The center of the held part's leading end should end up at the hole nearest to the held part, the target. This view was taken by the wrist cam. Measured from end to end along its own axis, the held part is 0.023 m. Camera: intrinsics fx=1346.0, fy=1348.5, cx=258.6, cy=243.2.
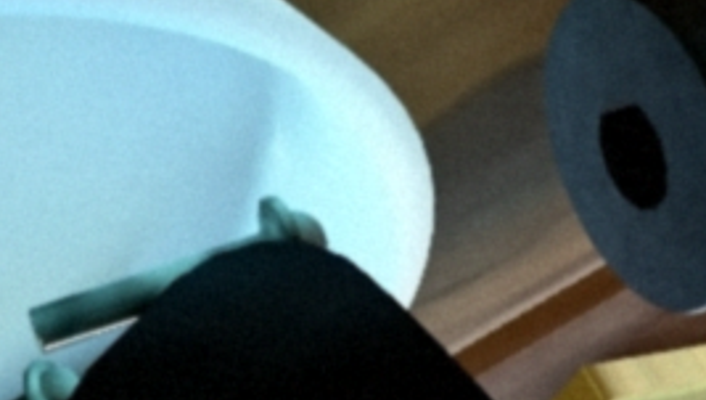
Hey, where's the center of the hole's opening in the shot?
(631, 154)

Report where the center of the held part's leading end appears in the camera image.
(324, 234)

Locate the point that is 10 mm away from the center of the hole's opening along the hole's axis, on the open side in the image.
(522, 191)

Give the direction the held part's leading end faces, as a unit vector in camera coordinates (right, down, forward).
[0.92, -0.31, 0.24]

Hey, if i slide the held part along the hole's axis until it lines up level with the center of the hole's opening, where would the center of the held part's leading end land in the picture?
(627, 132)

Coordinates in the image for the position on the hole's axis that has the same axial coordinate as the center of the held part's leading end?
(330, 257)

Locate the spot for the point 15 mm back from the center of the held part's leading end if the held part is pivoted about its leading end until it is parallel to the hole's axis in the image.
(136, 298)

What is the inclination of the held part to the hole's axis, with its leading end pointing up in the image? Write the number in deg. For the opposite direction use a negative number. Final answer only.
0
